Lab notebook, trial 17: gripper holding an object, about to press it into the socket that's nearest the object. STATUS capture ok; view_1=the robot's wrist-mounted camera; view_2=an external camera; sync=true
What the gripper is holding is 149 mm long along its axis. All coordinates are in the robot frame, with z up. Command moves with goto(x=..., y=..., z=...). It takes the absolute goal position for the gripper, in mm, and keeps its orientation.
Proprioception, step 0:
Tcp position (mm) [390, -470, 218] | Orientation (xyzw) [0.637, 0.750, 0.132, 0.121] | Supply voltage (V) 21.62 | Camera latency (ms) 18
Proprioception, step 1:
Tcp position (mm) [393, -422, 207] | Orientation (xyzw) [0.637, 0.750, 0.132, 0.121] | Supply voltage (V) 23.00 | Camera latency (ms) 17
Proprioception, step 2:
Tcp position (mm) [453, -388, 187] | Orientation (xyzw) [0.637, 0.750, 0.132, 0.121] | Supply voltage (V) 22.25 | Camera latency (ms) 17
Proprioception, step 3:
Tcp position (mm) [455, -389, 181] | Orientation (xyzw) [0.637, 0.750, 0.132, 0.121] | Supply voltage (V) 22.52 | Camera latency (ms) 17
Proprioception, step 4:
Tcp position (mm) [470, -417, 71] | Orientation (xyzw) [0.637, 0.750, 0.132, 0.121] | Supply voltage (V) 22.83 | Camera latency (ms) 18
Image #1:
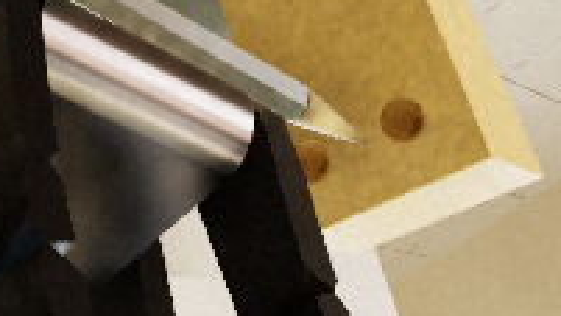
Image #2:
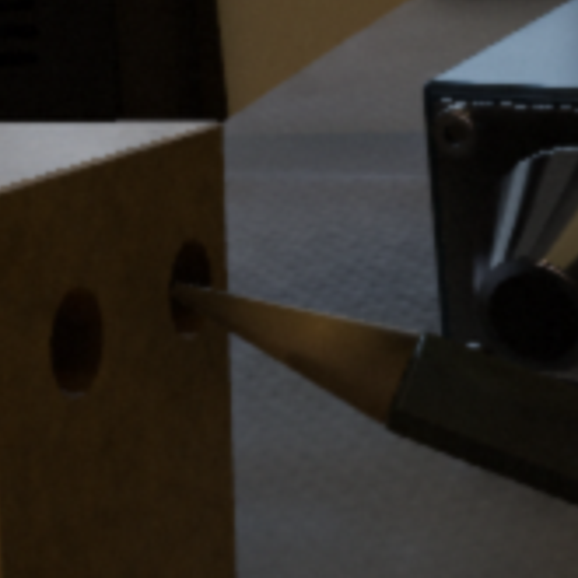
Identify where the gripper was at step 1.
[393, -422, 207]
